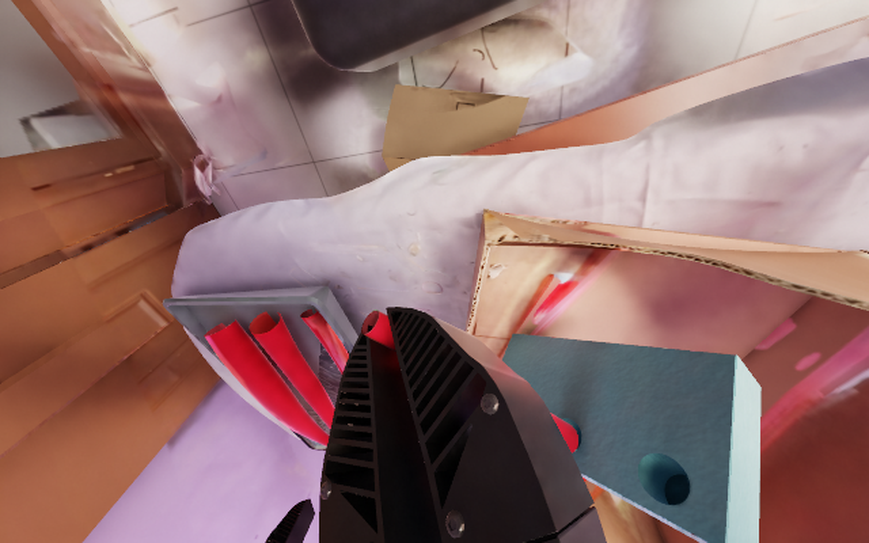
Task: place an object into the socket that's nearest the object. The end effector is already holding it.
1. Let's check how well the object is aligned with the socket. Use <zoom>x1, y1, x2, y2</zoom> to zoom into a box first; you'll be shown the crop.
<zoom>520, 390, 660, 530</zoom>
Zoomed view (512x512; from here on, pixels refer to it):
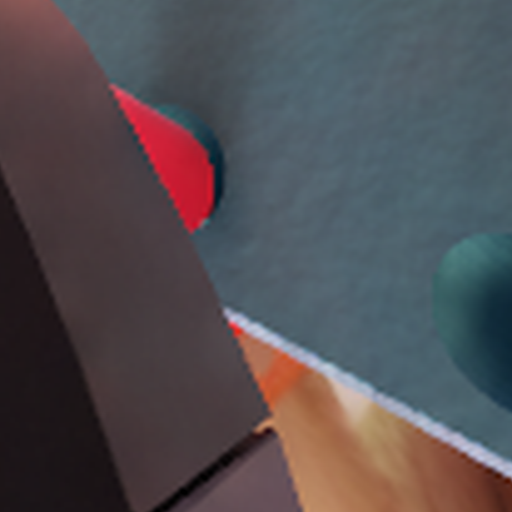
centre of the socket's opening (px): [168, 167]
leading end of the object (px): [159, 177]
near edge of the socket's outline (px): [220, 203]
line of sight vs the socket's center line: 34°
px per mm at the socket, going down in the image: 6.6
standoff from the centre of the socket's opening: 4 mm
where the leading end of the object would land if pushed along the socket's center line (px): [173, 187]
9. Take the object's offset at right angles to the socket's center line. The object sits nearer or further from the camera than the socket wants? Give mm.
Nearer, 2 mm.
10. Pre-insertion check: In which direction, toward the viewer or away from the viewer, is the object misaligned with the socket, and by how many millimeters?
Toward the viewer, 2 mm
